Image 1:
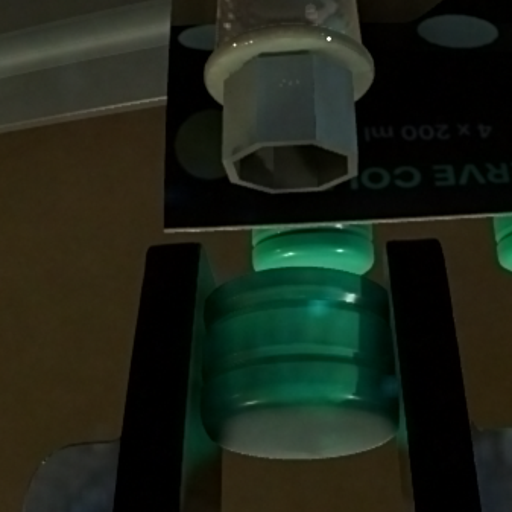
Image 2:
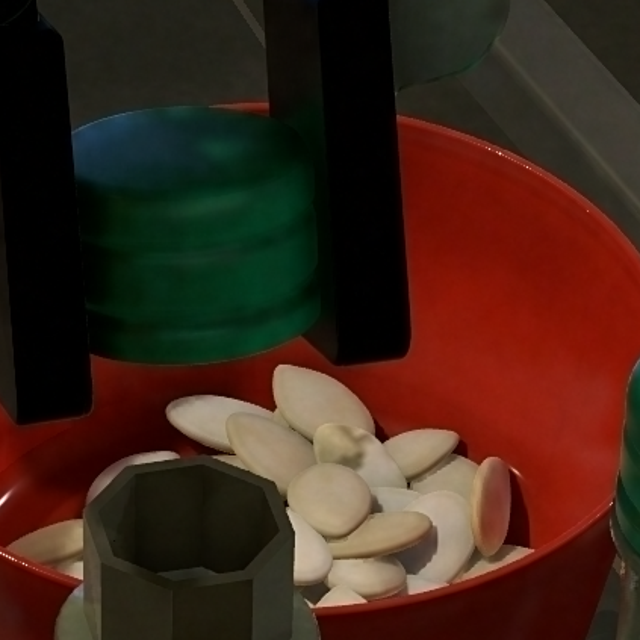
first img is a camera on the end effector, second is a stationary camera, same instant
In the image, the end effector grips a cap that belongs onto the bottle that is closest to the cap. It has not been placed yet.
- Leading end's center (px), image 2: x=187, y=315
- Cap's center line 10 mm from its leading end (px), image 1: x=300, y=382
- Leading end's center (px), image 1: x=299, y=312
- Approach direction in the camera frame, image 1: [-0.06, -0.92, 0.39]
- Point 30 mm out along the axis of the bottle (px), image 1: x=300, y=374

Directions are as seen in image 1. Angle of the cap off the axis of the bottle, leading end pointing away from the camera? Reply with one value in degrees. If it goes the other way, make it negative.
+15.3

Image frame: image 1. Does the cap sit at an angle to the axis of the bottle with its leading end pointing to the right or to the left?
Right

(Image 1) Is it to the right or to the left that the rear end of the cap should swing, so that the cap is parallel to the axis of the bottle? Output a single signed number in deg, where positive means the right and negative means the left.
+2.1
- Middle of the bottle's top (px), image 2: x=188, y=520
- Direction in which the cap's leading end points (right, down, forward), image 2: [0.05, 0.90, 0.43]
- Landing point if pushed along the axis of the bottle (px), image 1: x=293, y=158
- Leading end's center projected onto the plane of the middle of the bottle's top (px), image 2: x=184, y=495
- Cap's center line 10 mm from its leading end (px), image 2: x=180, y=217

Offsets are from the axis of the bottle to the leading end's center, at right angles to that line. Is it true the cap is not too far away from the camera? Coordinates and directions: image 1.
Yes

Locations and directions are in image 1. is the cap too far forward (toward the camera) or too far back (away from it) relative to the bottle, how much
too far forward, 3.8 mm
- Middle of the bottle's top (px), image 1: x=291, y=168
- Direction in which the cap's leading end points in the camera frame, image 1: [-0.04, -0.79, 0.62]
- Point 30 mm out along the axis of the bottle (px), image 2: x=192, y=273
